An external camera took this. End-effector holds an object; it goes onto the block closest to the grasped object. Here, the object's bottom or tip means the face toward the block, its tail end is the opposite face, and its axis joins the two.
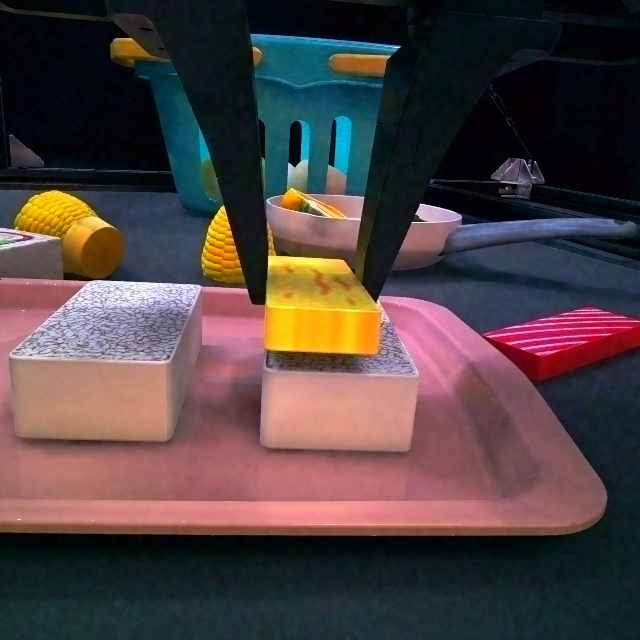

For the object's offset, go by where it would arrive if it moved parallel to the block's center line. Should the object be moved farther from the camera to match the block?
Yes
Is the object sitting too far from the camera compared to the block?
No
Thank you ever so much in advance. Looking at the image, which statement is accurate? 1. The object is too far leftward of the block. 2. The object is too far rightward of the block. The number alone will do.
1
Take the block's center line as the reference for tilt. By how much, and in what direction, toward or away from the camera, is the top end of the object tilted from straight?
4° away from the camera
